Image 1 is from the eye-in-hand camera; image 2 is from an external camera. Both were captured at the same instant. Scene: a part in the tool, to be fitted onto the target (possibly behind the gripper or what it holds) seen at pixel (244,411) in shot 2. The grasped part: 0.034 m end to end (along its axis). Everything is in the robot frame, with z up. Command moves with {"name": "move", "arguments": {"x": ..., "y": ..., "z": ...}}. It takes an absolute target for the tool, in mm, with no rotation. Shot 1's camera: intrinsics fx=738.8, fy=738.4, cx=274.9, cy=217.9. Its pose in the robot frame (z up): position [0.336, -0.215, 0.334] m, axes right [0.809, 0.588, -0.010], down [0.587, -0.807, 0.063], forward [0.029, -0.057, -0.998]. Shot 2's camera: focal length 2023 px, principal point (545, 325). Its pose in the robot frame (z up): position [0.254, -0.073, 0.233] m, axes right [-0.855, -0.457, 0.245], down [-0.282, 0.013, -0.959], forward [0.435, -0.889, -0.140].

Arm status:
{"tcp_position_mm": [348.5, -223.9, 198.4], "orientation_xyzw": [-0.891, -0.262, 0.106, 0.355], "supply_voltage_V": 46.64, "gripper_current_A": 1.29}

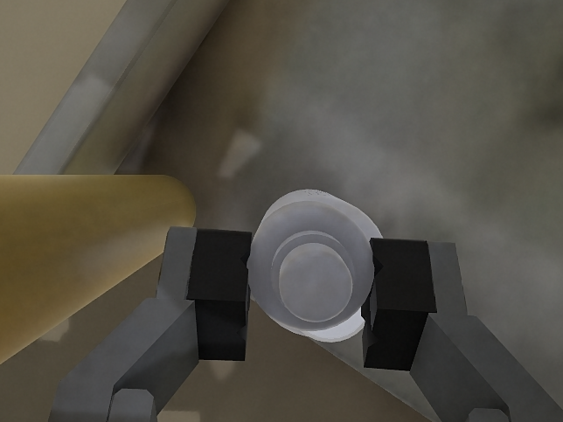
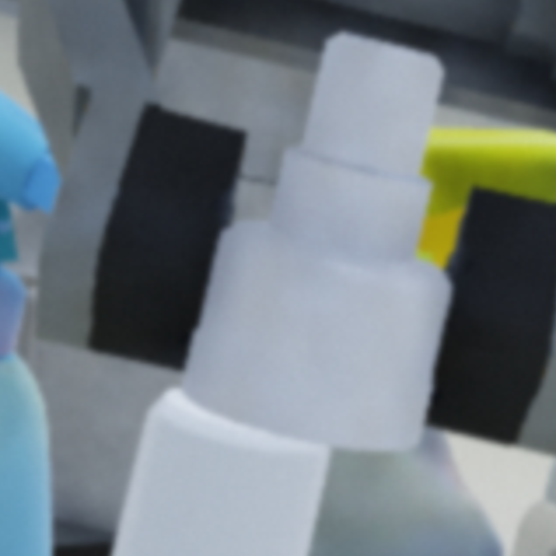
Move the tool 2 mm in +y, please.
{"name": "move", "arguments": {"x": 348.5, "y": -221.9, "z": 198.4}}
